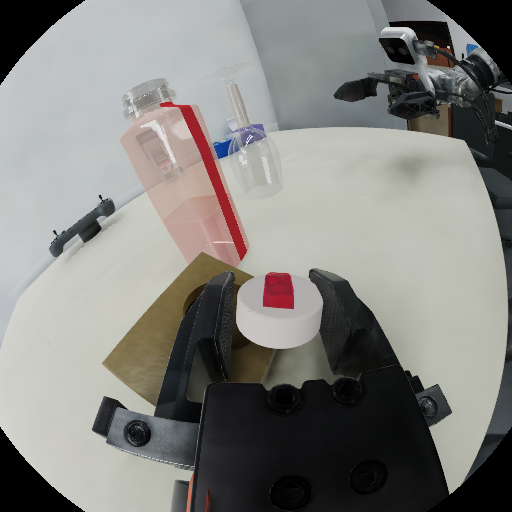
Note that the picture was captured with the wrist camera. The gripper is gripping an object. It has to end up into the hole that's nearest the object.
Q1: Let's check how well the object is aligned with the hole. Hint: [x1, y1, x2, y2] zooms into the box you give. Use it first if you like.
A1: [140, 210, 420, 490]
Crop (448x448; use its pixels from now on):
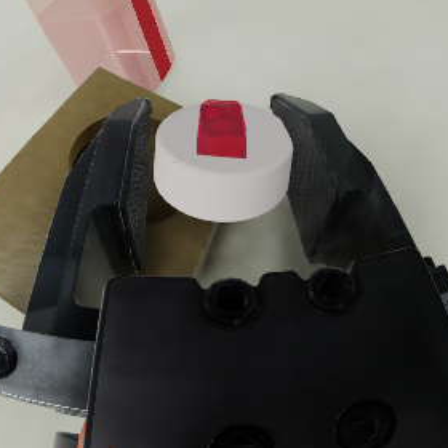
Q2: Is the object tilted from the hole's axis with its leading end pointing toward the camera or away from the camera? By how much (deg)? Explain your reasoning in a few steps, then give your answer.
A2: If it were straight, the object would be seen about 35° from end-on
It's seen about 50° from end-on
Its rear end leans 50 - 35 = 15° away from the camera, so its leading end points toward the camera
Answer: toward, 15 degrees
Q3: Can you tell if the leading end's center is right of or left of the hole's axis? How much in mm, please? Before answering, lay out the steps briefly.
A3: Leading end at (222, 172), hole at (133, 164)
Gap along the axis ≈ 10.0 mm
Pushed straight in, it lands at (212, 187)
Its miss has a component of 82.4 px right
Scale that way ≈ 3.17 px/mm
Offset = 82.4 / 3.17 = 26.0 mm
Answer: right, 26.0 mm
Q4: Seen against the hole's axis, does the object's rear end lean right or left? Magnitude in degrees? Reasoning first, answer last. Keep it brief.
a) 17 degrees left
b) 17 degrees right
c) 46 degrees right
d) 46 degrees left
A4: Leading end at (222, 172)
10 mm back along its center line: (224, 145)
If it were straight, that would be at (233, 154)
The difference has a component of 10.3 px left
At about 3.57 px/mm, that's 10.3 / 3.57 = 2.9 mm
Its rear end leans asin(2.9 / 10) = 17° that way, so its leading end points right
Answer: a
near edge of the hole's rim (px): (106, 219)
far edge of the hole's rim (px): (156, 119)
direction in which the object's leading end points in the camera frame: [0.00, 0.92, 0.39]
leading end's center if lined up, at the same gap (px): (137, 147)
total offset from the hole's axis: 26.1 mm
